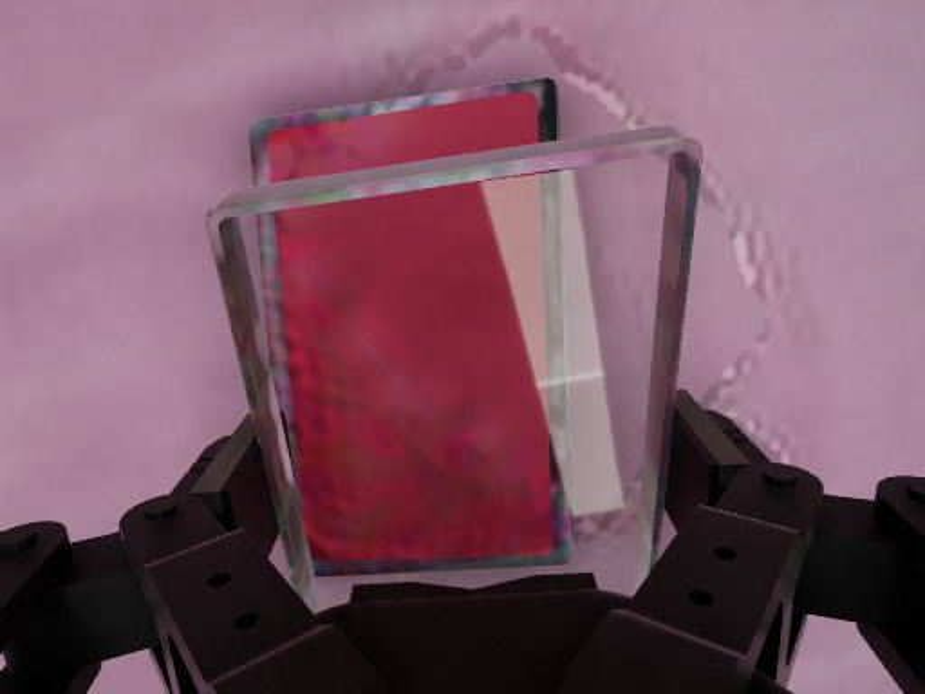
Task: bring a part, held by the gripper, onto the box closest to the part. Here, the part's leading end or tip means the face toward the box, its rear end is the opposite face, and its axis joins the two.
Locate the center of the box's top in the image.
[414, 344]
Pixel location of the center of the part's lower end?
[465, 450]
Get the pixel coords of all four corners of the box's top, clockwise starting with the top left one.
[237, 97], [557, 78], [573, 567], [287, 582]
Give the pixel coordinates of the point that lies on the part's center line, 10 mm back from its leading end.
[467, 481]
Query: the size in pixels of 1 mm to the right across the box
4.0
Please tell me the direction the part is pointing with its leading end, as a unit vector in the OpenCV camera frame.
[-0.02, -0.47, 0.88]
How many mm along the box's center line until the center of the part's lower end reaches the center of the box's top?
Unclear when looking along the axis: about 25 to 43 mm. A side view would help.
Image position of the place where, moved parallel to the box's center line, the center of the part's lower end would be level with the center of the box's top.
[465, 414]
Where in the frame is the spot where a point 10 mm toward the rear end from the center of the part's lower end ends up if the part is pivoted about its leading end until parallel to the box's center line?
[466, 466]
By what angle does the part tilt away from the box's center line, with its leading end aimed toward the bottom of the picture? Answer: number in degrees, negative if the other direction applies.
-19
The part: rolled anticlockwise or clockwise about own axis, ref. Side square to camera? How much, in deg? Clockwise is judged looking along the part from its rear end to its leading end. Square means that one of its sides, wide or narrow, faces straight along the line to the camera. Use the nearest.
1° anticlockwise
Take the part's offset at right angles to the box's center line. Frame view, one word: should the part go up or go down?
up
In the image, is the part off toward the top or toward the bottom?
Bottom
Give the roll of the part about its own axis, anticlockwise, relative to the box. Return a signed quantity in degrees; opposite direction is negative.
0
